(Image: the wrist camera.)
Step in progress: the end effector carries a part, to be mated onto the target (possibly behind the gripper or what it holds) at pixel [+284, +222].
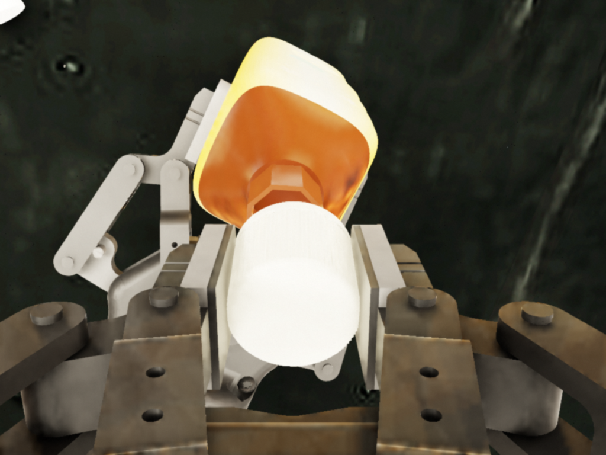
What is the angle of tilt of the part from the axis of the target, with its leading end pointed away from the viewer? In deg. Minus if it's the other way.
-9
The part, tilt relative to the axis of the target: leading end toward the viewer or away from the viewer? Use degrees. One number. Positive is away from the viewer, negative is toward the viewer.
-9
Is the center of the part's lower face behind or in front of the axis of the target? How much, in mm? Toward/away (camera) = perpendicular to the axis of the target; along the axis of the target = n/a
2.3 mm in front
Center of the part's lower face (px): (293, 253)
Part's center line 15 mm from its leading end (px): (293, 289)
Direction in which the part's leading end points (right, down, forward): [-0.02, -0.50, 0.87]
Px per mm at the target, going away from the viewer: 3.3
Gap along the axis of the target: 28.3 mm
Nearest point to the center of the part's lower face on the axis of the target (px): (283, 262)
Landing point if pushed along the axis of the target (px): (292, 214)
